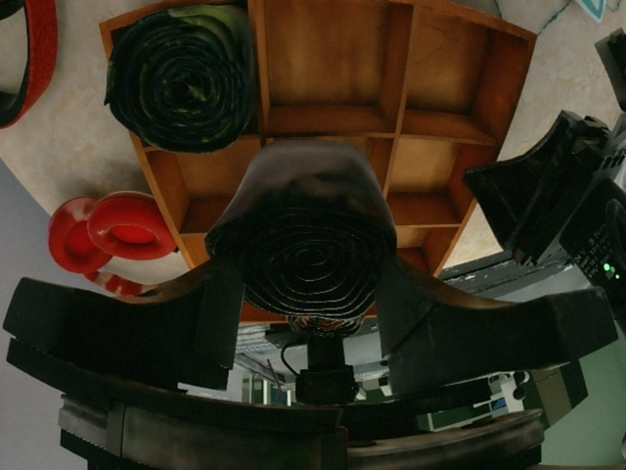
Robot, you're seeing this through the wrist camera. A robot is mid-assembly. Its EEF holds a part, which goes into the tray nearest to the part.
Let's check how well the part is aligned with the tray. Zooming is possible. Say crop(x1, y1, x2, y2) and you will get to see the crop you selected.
crop(160, 70, 470, 380)
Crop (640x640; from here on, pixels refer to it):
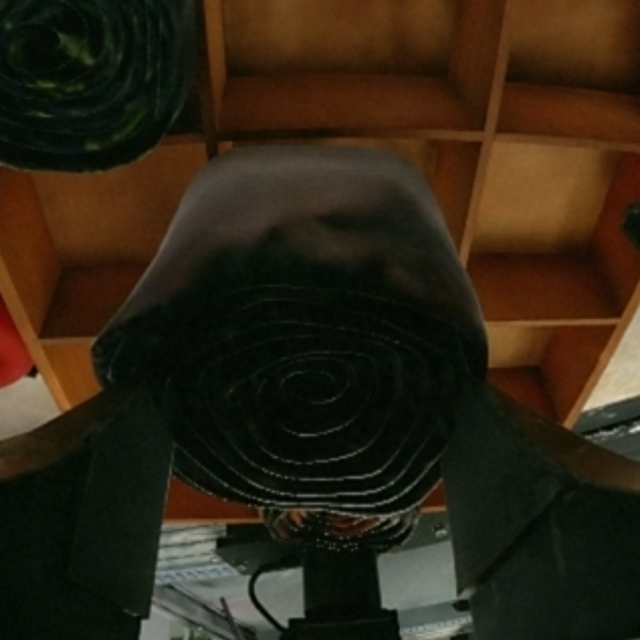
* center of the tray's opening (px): [348, 244]
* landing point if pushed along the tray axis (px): [306, 242]
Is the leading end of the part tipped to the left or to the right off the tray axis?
right
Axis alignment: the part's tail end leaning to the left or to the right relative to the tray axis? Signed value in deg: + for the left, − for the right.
3
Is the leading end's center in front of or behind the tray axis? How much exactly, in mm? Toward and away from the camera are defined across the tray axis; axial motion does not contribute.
in front, 3 mm
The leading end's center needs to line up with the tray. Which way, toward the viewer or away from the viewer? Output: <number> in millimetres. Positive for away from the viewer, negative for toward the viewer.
3
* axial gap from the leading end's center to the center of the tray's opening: 10 mm
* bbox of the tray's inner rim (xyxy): [216, 139, 483, 331]
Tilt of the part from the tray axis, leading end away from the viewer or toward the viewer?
away
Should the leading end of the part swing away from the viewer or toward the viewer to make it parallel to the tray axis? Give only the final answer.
toward
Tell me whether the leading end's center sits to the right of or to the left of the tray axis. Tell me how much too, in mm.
left, 14 mm
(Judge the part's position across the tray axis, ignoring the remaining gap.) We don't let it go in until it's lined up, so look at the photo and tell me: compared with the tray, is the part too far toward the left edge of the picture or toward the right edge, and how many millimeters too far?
Toward the left edge, 14 mm
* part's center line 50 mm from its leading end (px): [305, 366]
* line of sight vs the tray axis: 38°
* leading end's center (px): [308, 261]
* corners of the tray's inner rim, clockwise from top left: [216, 141], [483, 139], [444, 323], [239, 331]
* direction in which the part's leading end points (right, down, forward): [0.01, -0.64, 0.77]
